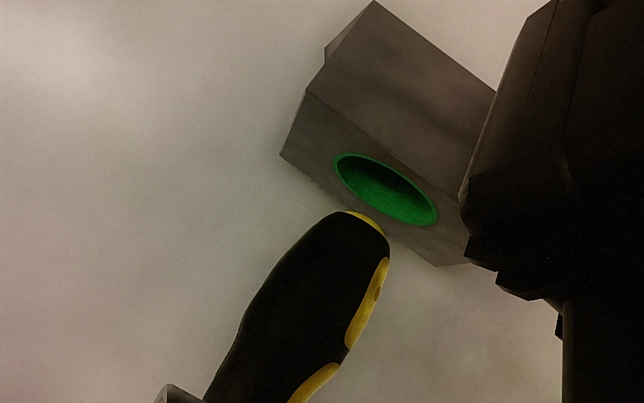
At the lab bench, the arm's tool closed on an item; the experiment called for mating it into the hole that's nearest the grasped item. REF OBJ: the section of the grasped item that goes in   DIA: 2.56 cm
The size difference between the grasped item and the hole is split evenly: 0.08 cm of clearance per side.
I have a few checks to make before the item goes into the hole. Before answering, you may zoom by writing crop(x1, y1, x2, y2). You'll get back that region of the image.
crop(200, 23, 580, 403)
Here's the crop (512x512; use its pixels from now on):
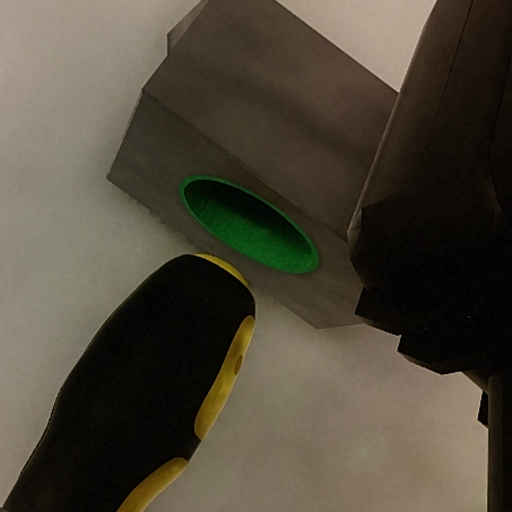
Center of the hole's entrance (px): (246, 226)
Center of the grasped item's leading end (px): (226, 266)
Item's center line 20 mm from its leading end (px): (168, 355)
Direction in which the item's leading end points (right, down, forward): [0.55, -0.79, 0.27]
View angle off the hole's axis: 68.5 deg
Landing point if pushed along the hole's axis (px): (247, 233)
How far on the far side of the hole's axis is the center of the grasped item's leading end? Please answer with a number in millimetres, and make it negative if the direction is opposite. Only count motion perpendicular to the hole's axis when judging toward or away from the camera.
2.5
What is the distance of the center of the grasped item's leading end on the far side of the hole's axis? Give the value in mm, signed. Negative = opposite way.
2.5
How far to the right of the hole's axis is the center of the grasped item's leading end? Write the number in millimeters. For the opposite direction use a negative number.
0.9
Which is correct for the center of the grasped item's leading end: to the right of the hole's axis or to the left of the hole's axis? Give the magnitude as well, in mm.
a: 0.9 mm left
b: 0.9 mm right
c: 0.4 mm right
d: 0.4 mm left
b
